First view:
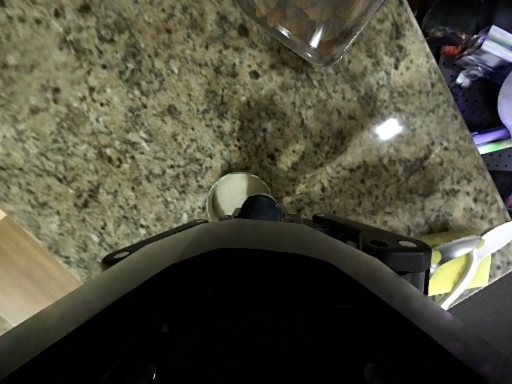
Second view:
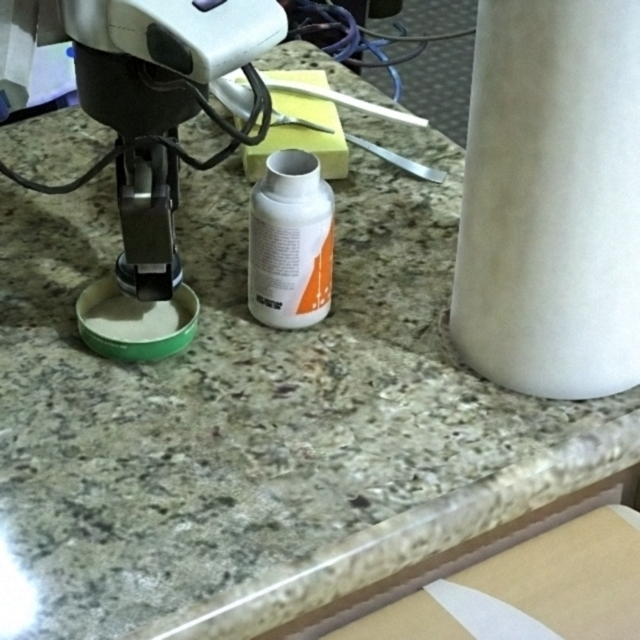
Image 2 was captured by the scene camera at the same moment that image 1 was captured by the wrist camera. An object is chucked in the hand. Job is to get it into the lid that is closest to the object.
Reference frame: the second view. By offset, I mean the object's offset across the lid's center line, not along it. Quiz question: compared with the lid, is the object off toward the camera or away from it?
Away from it
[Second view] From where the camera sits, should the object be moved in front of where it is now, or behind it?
in front
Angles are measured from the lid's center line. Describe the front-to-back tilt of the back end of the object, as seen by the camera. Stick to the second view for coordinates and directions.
Leaning toward the camera
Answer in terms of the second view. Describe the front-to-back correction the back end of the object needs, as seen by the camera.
Leaning away from the camera
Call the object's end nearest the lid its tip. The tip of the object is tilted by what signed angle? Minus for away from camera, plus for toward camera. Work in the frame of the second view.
-4.0°
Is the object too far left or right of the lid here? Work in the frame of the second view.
right
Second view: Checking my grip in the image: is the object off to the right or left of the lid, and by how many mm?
Right, 7 mm
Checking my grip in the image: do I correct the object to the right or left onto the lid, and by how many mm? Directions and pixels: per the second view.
Left, 7 mm
